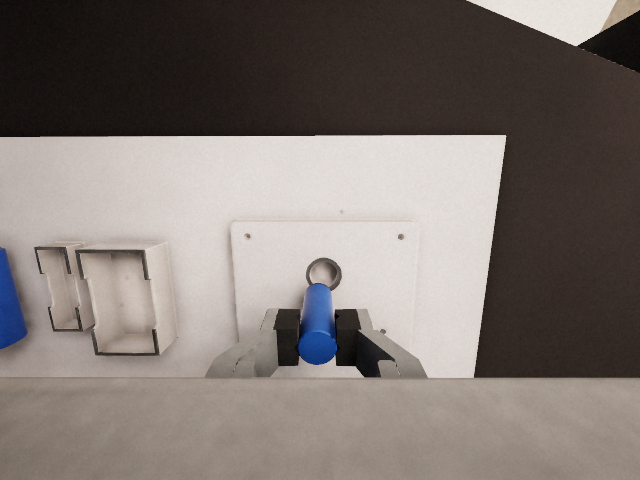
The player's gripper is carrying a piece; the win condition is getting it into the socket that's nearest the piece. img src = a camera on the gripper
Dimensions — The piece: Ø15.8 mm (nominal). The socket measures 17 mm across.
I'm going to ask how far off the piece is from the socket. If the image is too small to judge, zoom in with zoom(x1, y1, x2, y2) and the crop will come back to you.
zoom(270, 230, 410, 370)
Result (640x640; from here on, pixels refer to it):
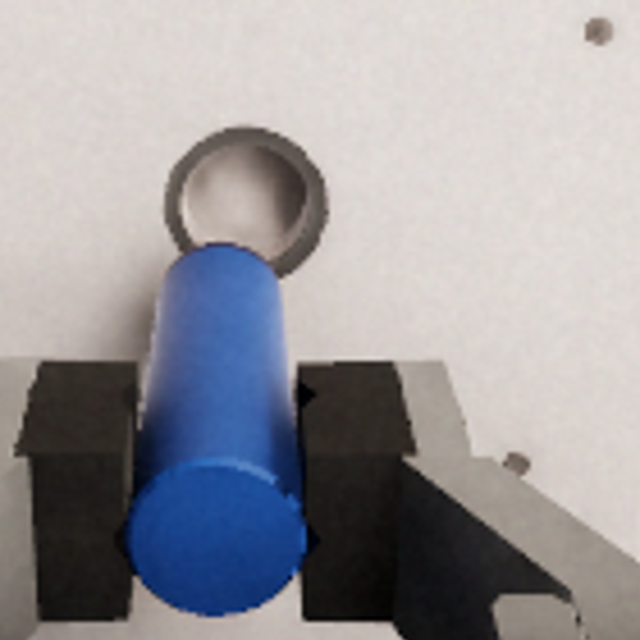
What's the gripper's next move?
Shift the piece 2.9 mm right and 9.7 mm toward the camera. Then guide it straight in.
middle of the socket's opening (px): (245, 206)
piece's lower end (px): (220, 298)
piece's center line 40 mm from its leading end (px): (216, 480)
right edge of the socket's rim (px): (310, 208)
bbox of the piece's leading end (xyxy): [159, 240, 281, 354]
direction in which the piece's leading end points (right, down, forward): [0.00, -0.22, 0.98]
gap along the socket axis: 7.7 mm
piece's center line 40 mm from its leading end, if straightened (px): (211, 471)
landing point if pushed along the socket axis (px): (221, 274)
